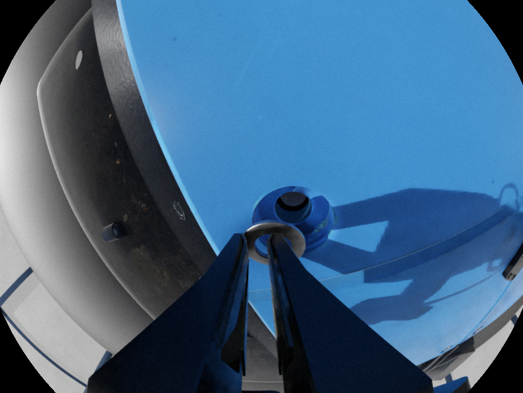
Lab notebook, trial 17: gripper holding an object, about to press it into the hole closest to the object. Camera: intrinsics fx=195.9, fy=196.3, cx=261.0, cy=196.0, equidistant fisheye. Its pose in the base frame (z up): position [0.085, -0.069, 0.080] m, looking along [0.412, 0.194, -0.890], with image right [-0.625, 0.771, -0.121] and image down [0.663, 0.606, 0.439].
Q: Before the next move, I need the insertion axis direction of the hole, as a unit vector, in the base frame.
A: [0.00, 0.00, -1.00]
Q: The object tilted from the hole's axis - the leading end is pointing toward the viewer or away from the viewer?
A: Toward
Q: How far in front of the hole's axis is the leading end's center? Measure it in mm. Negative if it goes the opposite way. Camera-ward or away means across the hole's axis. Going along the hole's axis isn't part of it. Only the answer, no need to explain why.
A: -6.0
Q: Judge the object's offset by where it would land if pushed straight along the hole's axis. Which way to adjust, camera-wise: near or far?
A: Near.
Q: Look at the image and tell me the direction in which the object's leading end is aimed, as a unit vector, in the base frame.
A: [-0.10, -0.08, -0.99]
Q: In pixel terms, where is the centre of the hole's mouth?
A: (293, 224)
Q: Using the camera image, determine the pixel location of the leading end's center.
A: (273, 243)
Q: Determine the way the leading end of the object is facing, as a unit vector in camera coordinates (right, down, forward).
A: [0.12, -0.55, 0.82]
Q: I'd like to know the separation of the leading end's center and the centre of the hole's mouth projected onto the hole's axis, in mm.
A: 7.6
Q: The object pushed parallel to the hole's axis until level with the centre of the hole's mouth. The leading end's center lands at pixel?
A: (274, 233)
